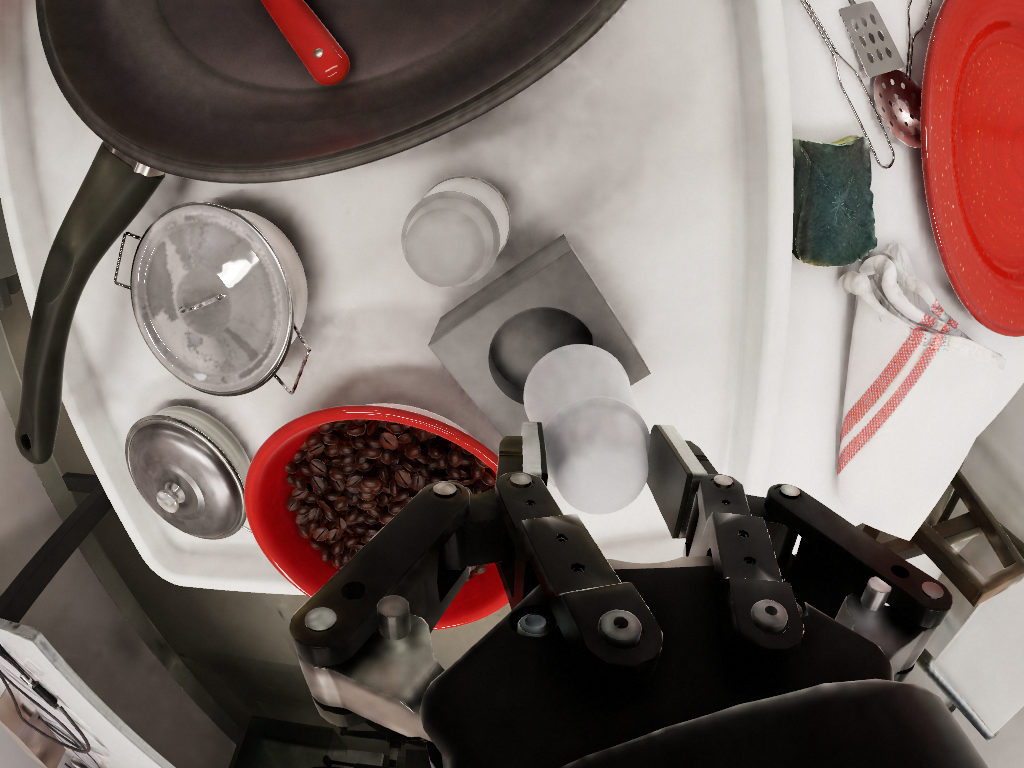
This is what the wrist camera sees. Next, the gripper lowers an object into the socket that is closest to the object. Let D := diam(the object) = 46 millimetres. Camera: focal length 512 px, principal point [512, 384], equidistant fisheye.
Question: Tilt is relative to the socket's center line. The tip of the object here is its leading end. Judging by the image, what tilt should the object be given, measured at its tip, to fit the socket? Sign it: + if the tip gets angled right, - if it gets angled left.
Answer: 2.0°
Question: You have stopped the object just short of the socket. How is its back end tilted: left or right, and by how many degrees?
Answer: Right, 2.0°
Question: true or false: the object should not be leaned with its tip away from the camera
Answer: true
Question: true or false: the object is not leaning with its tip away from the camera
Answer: false
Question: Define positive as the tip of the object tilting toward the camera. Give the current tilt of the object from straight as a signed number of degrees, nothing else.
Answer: -4.8
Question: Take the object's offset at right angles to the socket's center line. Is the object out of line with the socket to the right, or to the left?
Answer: right
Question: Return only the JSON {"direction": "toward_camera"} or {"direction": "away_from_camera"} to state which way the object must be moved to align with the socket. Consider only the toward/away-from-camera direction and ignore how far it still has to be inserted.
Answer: {"direction": "toward_camera"}
